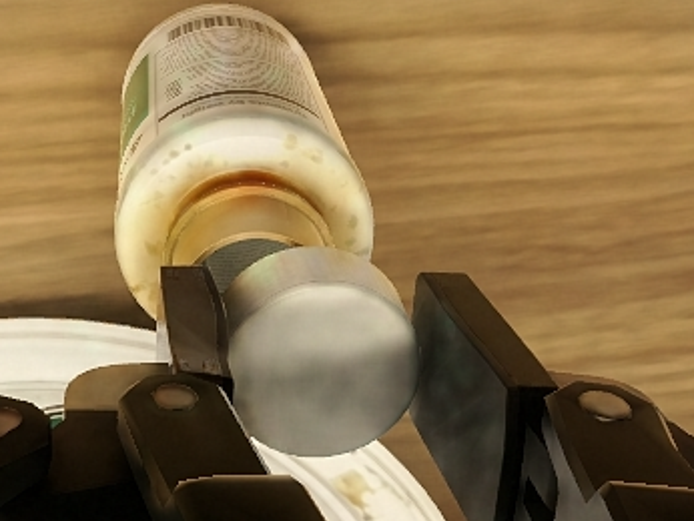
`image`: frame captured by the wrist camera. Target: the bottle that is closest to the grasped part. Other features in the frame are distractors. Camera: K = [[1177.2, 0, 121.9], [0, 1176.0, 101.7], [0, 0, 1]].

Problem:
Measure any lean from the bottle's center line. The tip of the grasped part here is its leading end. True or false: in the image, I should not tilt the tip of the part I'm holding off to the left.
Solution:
True
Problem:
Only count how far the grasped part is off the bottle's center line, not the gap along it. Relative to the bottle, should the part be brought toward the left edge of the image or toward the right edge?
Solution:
It should be brought toward the left edge.
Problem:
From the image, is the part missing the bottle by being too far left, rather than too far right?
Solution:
No
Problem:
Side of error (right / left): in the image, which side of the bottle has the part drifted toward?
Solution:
Right
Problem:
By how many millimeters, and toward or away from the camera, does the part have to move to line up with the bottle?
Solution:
3.4 mm toward the camera.
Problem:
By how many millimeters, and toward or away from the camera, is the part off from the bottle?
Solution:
3.4 mm away from the camera.
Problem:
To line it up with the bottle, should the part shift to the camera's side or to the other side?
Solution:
the camera's side
